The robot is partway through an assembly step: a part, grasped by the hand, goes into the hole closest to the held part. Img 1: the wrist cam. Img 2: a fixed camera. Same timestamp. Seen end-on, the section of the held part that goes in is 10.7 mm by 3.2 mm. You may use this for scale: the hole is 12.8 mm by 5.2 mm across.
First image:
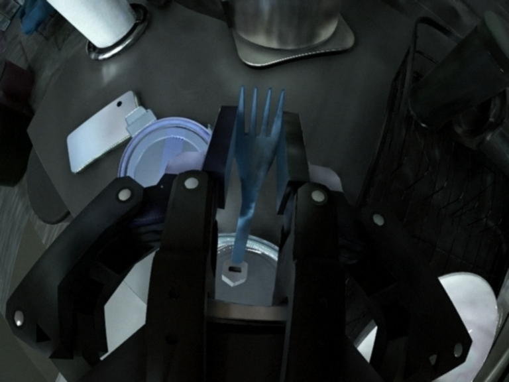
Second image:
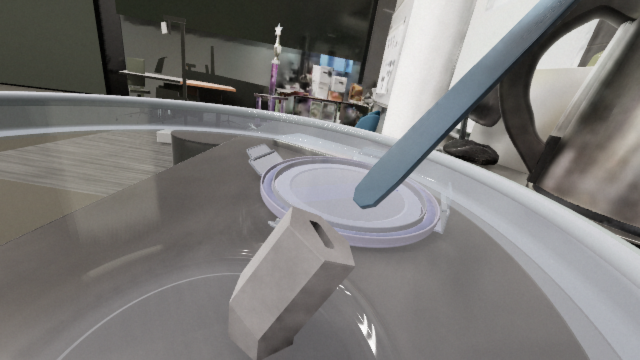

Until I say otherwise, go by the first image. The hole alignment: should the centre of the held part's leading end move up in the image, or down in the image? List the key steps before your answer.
Leading end at (236, 262), hole at (235, 269)
Gap along the axis ≈ 14.2 mm
Pushed straight in, it lands at (236, 265)
Its miss has a component of 3.6 px up in the image
Scale that way ≈ 0.98 px/mm
Offset = 3.6 / 0.98 = 3.7 mm
=> Down
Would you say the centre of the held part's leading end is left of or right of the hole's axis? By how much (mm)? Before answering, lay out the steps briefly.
Leading end at (236, 262), hole at (235, 269)
Gap along the axis ≈ 14.2 mm
Pushed straight in, it lands at (236, 265)
Its miss has a component of 0.8 px right
Scale that way ≈ 1.02 px/mm
Offset = 0.8 / 1.02 = 0.8 mm
=> Right, 0.8 mm
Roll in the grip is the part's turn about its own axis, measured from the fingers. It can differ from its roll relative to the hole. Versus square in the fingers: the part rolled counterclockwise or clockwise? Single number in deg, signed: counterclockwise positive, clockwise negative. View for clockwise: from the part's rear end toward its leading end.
+2
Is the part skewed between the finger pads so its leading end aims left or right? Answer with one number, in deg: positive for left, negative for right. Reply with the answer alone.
+2
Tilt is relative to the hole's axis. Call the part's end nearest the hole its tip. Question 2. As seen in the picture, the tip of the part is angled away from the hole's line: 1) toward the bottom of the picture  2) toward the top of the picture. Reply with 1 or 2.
1
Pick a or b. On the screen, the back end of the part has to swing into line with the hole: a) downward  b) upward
a
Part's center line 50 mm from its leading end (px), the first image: (240, 237)
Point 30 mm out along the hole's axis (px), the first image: (236, 262)
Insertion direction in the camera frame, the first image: [-0.12, 0.49, 0.86]
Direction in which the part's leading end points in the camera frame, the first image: [-0.12, 0.63, 0.77]
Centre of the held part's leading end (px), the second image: (357, 204)
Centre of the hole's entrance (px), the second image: (322, 234)
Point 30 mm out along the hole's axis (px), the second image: (382, 159)
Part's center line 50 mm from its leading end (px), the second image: (475, 85)
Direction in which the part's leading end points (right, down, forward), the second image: [-0.69, 0.72, 0.09]
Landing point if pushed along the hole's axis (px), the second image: (330, 237)
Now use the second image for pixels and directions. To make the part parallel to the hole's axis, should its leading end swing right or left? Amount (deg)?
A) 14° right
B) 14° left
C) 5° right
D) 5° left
C
